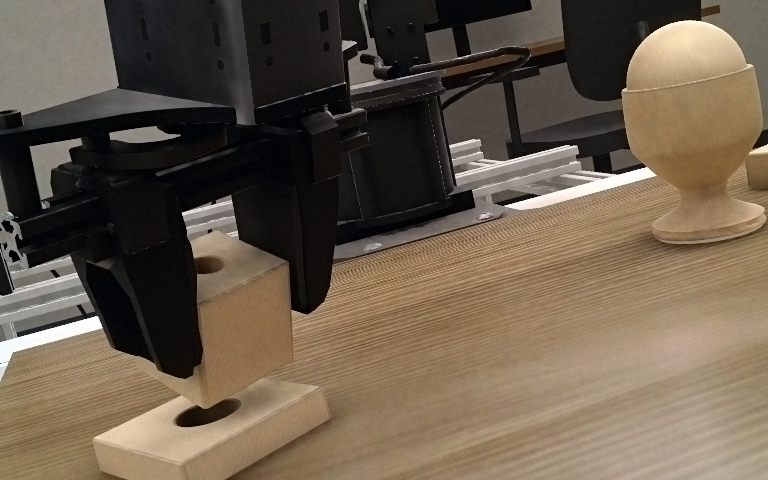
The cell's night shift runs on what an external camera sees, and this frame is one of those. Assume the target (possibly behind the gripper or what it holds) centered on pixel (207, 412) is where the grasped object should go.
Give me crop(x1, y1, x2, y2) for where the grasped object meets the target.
crop(0, 50, 430, 480)
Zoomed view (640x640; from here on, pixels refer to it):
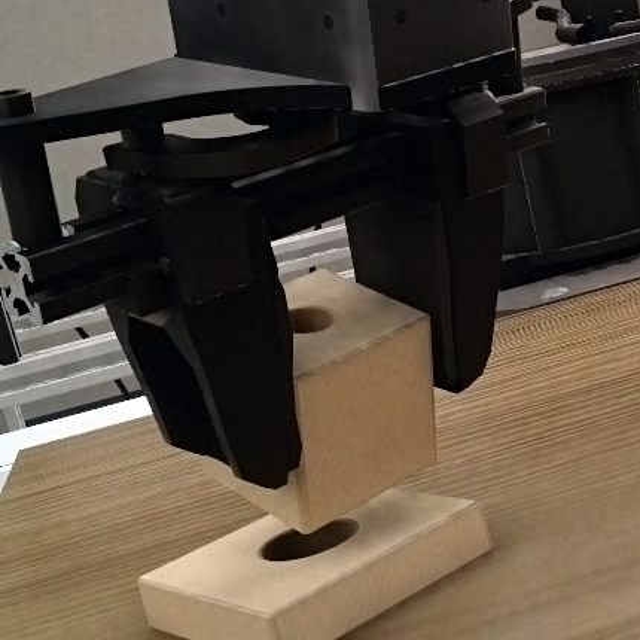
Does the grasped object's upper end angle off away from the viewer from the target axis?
no
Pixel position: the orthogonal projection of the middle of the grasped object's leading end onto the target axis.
[292, 480]
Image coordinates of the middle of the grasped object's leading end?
[321, 466]
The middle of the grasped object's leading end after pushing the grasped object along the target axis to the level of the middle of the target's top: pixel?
[336, 524]
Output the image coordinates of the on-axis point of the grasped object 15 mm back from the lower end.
[314, 393]
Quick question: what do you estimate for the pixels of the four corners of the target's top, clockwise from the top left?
[132, 578], [339, 479], [483, 499], [267, 616]
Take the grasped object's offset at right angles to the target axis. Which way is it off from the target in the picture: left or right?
Right
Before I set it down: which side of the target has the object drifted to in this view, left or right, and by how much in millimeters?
Right, 5.5 millimeters
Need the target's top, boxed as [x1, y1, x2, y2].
[132, 479, 483, 616]
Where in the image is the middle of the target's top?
[308, 539]
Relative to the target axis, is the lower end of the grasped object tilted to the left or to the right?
left
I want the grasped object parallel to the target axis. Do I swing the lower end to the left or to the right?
right
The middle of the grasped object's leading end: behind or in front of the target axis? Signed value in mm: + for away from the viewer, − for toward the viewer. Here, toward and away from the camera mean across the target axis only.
3.5
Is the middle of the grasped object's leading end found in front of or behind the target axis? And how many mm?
behind, 3.5 mm
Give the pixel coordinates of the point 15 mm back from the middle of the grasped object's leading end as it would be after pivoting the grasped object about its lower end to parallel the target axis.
[300, 386]
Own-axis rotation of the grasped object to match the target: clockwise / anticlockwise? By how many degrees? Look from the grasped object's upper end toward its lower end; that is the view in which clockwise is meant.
clockwise, 1.1 degrees
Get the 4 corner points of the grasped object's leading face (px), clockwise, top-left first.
[200, 472], [334, 405], [440, 460], [306, 537]
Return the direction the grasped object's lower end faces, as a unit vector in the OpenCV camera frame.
[0.00, 0.90, 0.43]
